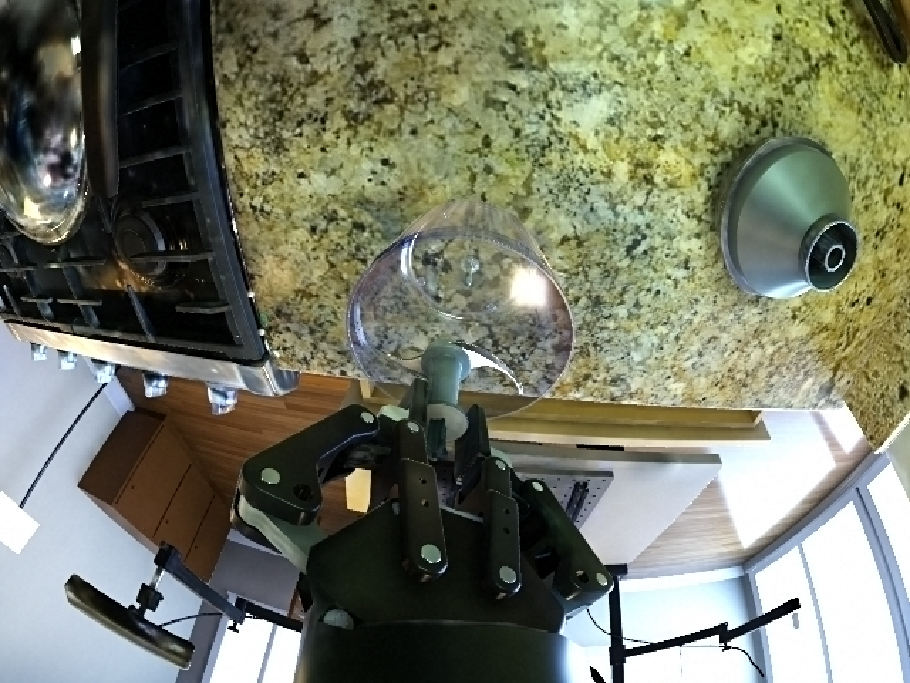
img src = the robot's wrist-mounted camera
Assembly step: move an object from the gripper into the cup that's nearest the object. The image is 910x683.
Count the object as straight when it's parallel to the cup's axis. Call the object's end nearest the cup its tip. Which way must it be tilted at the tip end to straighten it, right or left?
right
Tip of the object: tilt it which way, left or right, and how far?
3° to the right
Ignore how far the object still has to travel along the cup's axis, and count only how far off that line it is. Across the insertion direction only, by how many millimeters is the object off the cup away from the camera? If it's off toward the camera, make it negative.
+9 mm
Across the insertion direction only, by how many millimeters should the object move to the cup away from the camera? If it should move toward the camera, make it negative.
-9 mm
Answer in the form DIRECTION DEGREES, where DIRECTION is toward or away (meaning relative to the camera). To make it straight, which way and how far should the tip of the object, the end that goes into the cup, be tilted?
toward 6
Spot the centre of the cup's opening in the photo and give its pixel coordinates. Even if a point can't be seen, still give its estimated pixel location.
(458, 343)
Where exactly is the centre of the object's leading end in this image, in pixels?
(446, 355)
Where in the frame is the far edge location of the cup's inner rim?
(445, 415)
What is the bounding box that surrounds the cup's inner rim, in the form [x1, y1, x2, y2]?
[349, 238, 571, 417]
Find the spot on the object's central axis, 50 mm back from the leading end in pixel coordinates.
(440, 414)
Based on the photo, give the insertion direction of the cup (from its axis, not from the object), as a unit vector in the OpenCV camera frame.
[0.10, -0.62, 0.78]
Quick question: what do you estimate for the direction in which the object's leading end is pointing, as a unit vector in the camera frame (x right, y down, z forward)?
[0.04, -0.54, 0.84]
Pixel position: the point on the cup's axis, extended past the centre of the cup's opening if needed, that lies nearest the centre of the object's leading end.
(457, 345)
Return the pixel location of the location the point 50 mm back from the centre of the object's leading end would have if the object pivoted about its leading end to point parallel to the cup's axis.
(434, 420)
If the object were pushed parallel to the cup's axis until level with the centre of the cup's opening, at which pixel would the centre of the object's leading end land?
(447, 353)
